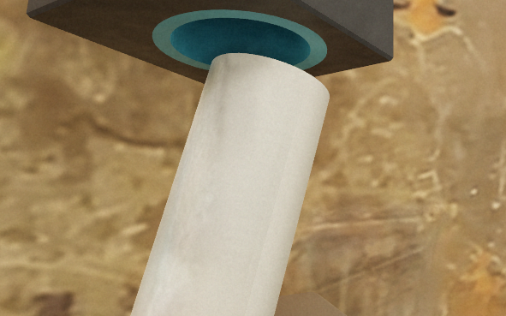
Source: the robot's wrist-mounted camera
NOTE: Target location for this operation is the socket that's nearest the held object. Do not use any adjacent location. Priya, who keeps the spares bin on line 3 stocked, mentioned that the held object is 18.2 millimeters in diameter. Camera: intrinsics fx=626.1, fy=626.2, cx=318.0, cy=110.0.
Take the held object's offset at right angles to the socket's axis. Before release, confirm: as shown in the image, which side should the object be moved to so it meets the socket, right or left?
Left

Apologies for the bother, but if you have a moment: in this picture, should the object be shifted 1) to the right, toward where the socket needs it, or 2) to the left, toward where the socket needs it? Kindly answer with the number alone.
2

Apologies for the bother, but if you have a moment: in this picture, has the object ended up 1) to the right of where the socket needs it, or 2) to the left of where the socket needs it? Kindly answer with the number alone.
1

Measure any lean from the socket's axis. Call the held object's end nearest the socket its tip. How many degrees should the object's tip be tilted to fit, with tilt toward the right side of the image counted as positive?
-12.1°

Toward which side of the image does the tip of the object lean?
Right
